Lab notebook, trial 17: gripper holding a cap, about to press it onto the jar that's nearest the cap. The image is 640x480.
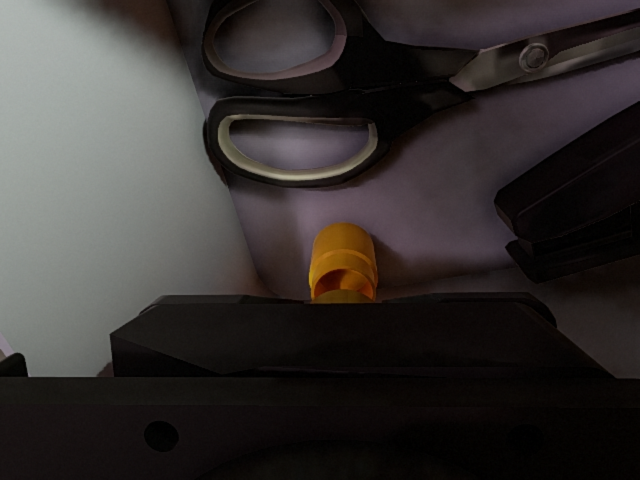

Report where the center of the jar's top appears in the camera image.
(343, 293)
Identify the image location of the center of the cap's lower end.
(342, 328)
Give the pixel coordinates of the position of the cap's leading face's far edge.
(343, 364)
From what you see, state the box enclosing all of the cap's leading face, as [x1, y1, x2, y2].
[300, 289, 385, 364]
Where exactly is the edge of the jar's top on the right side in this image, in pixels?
(376, 294)
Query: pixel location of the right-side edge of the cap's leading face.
(385, 328)
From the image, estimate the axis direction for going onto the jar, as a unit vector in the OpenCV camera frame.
[0.05, -0.45, 0.89]
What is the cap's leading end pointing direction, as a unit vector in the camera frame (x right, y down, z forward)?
[0.05, -0.31, 0.95]
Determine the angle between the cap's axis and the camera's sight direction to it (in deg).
30
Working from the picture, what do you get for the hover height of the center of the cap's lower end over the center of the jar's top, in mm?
19.8
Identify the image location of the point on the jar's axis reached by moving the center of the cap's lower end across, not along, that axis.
(343, 327)
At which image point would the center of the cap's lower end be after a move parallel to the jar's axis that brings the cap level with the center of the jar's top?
(342, 294)
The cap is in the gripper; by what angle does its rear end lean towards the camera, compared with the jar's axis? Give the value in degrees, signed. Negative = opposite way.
9
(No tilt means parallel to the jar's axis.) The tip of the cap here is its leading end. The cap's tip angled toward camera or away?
away
